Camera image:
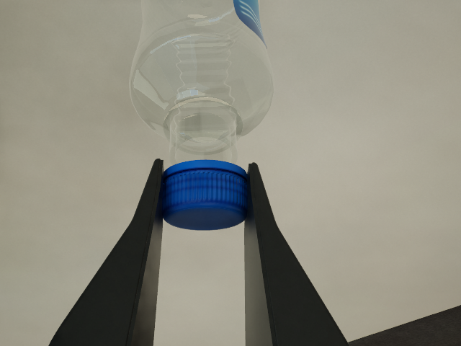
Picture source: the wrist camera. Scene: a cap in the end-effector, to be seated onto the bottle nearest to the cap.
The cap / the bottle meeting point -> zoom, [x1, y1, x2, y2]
[140, 90, 280, 230]
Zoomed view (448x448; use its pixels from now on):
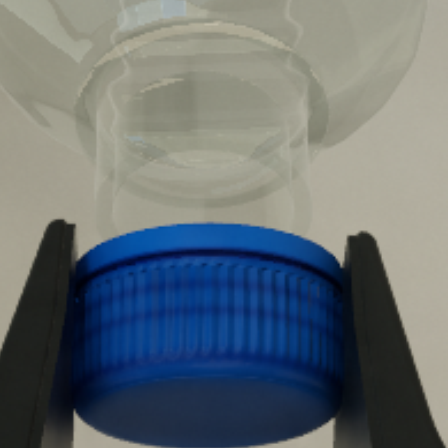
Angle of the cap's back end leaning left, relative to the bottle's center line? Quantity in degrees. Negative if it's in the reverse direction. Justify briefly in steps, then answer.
Leading end at (207, 279)
10 mm back along its center line: (208, 360)
If it were straight, that would be at (209, 347)
The difference has a component of 0.9 px left
At about 8.79 px/mm, that's 0.9 / 8.79 = 0.1 mm
Its back end leans asin(0.1 / 10) = 1° that way, so its leading end points right
=> 1
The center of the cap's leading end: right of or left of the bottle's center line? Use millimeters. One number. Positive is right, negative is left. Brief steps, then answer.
Leading end at (207, 279), bottle at (203, 215)
Gap along the axis ≈ 9.9 mm
Pushed straight on, it lands at (206, 216)
Its miss has a component of 3.3 px right
Scale that way ≈ 8.23 px/mm
Offset = 3.3 / 8.23 = 0.4 mm
=> 0.4
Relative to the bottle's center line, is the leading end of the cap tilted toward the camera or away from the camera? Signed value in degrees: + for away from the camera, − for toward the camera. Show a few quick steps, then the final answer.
Leading end at (207, 279)
10 mm back along its center line: (208, 360)
If it were straight, that would be at (209, 347)
The difference has a component of 15.9 px away from the camera
At about 5.32 px/mm, that's 15.9 / 5.32 = 3.0 mm
Its back end leans asin(3.0 / 10) = 17° that way, so its leading end points toward the camera
=> -17
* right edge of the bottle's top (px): (313, 214)
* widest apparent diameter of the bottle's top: 219 px
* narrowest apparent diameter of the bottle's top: 148 px
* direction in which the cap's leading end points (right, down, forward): [-0.03, -0.92, 0.39]
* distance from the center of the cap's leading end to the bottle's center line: 0.4 mm
